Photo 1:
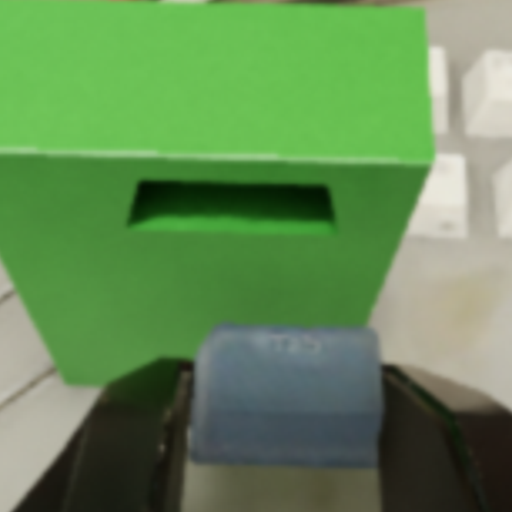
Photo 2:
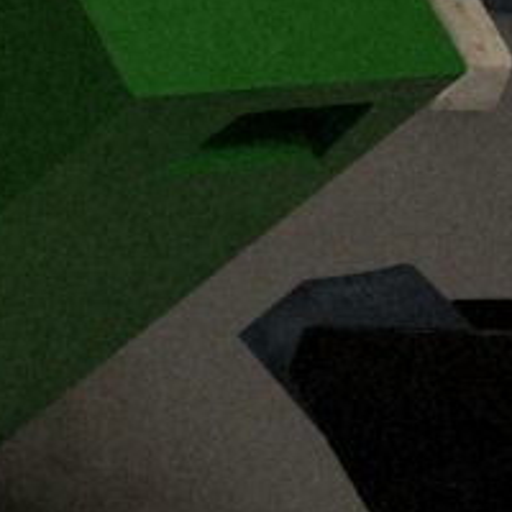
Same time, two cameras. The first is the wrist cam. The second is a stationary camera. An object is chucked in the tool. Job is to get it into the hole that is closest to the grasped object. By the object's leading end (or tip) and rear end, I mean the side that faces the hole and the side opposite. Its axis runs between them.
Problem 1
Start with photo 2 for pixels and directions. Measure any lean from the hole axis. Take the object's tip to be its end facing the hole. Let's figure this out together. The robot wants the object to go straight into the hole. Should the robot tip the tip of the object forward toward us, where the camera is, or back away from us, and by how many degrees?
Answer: Forward toward us, 6 degrees.
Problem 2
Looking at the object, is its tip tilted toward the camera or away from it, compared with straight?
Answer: away
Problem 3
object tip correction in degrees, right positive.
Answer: 10
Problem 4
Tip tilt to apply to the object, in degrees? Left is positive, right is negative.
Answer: -10°
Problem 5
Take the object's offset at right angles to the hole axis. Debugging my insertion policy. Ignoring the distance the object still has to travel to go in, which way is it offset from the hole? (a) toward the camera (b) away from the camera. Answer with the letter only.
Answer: b
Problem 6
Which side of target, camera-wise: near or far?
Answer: Far.
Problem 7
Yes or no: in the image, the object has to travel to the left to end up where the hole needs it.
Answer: No
